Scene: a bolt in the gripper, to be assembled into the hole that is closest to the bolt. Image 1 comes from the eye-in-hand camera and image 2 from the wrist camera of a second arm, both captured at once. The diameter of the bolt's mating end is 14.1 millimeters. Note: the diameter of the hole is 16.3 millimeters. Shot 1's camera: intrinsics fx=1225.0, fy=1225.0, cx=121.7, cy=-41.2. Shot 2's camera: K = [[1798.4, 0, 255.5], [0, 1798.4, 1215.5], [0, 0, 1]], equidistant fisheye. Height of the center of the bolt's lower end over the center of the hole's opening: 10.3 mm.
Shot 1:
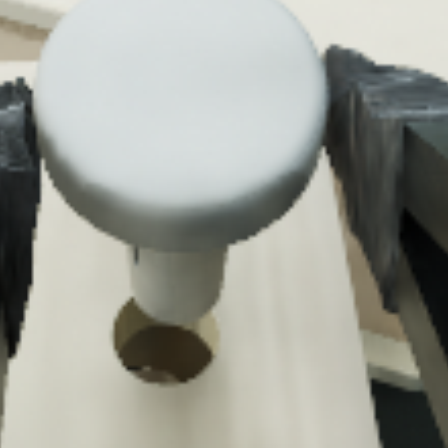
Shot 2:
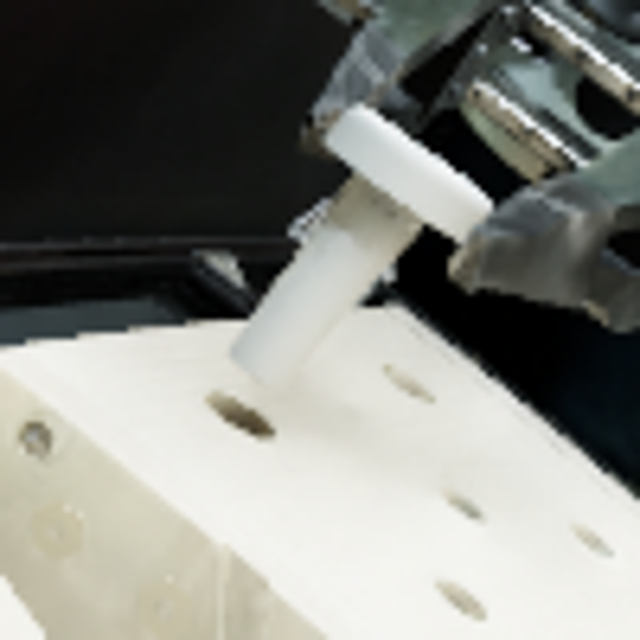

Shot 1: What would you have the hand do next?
Swing the bolt's rear end 7 degrees farther from the camera, pivoting on its lower end. Shift the bolt 1.6 mm left and 3.0 mm closer to the camera. Then guide it straight in.
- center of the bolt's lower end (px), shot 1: (176, 280)
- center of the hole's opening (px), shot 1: (165, 334)
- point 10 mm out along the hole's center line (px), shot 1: (165, 300)
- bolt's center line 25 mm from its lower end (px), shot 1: (177, 202)
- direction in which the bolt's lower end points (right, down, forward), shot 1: [0.03, 0.62, 0.78]
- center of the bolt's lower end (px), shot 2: (254, 371)
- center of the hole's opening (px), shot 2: (240, 415)
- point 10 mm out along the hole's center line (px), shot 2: (266, 377)
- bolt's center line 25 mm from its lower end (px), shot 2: (329, 274)
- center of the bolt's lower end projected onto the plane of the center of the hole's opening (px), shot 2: (227, 411)
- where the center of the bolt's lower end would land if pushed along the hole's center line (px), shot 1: (176, 316)

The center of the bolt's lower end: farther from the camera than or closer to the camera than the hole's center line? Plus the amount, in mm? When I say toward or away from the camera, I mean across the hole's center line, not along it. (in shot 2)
2.2 mm closer

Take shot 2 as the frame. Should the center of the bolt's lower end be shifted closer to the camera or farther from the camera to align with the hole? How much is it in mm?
2.2 mm farther
